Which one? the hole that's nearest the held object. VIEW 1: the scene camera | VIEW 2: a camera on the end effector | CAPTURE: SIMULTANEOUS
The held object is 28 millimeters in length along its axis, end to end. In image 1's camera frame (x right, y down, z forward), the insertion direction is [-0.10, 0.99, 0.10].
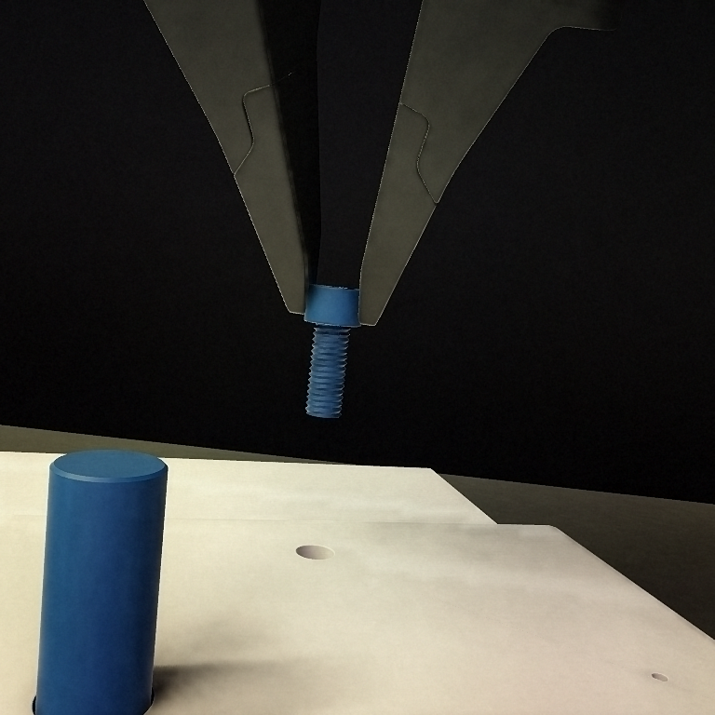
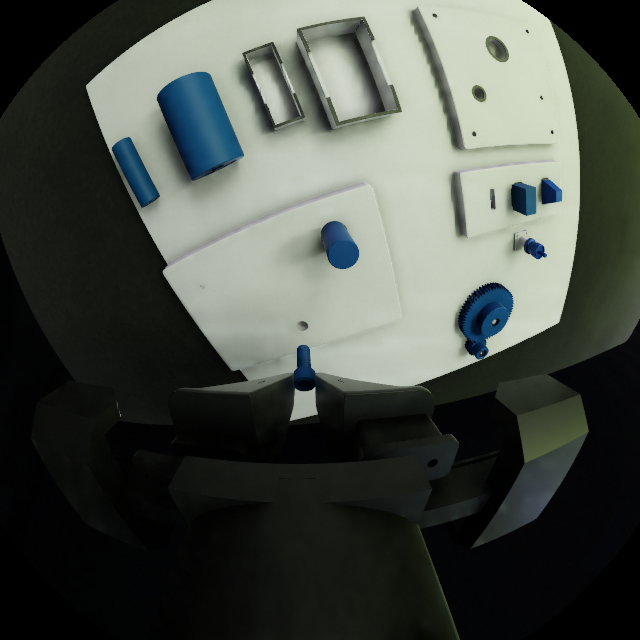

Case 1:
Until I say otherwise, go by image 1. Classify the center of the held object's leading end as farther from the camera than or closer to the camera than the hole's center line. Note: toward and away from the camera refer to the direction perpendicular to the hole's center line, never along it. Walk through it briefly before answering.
Image 1: leading end at (323, 414), hole at (315, 551)
Image 2: leading end at (303, 349), hole at (301, 326)
Let g be the gap along the axis, d the offset away from image 1's camera, and s the offset to the right in image 1
s ≈ -1.3 mm
In image 1 it looks 29.6 mm out along the axis: 0.93 g + 0.36 d = 29.6
In image 2 it looks 14.4 mm out along the axis: 0.6 g + 0.79 d + 0.1 s = 14.4
Solving: g = 35.0 mm, d = -8.2 mm
=> Closer
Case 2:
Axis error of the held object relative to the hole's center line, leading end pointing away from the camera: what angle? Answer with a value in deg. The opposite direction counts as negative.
0
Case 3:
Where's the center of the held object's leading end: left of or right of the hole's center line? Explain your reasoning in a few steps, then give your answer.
Leading end at (323, 414), hole at (315, 551)
Gap along the axis ≈ 34.7 mm
Pushed straight in, it lands at (308, 563)
Its miss has a component of 5.4 px left
Scale that way ≈ 4.3 px/mm
Offset = 5.4 / 4.3 = 1.3 mm
=> Left
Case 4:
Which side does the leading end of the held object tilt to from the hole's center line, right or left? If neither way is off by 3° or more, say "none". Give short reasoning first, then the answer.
Leading end at (323, 414)
20 mm back along its center line: (332, 325)
If it were straight, that would be at (331, 325)
The difference has a component of 0.8 px right
At about 4.55 px/mm, that's 0.8 / 4.55 = 0.2 mm
Its tail end leans asin(0.2 / 20) = 1° that way, so its leading end points left
=> none
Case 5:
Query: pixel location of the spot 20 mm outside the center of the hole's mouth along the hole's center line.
(323, 469)
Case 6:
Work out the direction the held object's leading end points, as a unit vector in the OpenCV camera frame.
[-0.11, 0.99, 0.10]
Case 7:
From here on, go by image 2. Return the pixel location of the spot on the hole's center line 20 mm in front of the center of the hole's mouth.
(302, 343)
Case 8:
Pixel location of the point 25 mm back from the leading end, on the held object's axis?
(304, 379)
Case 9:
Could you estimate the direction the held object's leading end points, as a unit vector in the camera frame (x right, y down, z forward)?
[-0.07, -0.59, 0.81]
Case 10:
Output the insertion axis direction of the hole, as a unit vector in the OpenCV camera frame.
[-0.08, -0.58, 0.81]
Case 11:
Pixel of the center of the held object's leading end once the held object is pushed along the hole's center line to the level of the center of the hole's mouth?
(301, 317)
